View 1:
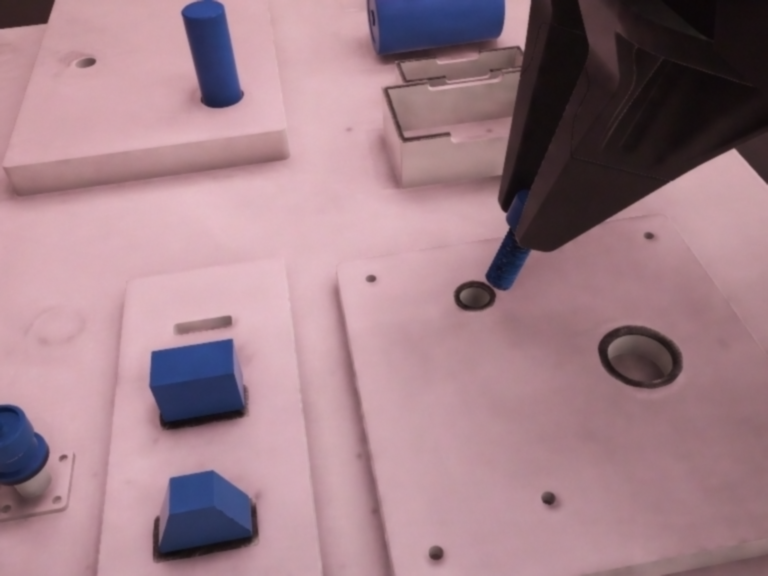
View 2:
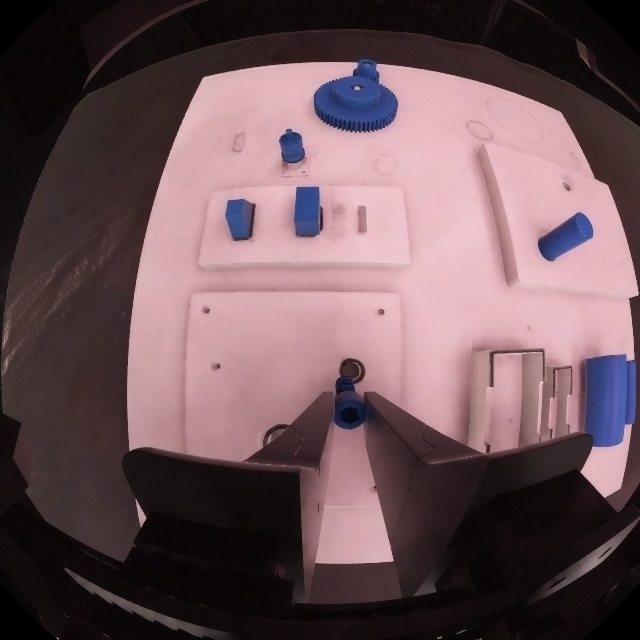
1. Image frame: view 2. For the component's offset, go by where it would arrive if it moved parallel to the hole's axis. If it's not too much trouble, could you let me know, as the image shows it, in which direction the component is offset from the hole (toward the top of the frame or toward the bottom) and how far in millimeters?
Toward the bottom of the frame, 5.3 mm
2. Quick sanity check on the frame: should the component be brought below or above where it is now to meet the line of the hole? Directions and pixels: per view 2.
Above
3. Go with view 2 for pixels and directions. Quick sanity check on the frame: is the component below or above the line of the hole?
Below
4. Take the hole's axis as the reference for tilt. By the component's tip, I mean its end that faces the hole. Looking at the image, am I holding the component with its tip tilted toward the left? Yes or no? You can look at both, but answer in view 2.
Yes
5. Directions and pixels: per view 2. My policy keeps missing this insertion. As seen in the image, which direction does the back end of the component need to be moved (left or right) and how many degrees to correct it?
Left, 2 degrees
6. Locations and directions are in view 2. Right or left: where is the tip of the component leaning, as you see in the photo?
left
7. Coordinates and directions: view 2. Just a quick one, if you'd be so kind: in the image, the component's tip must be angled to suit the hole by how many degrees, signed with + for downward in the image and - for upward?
+21°
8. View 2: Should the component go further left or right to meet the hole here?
right
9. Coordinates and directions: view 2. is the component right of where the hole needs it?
no
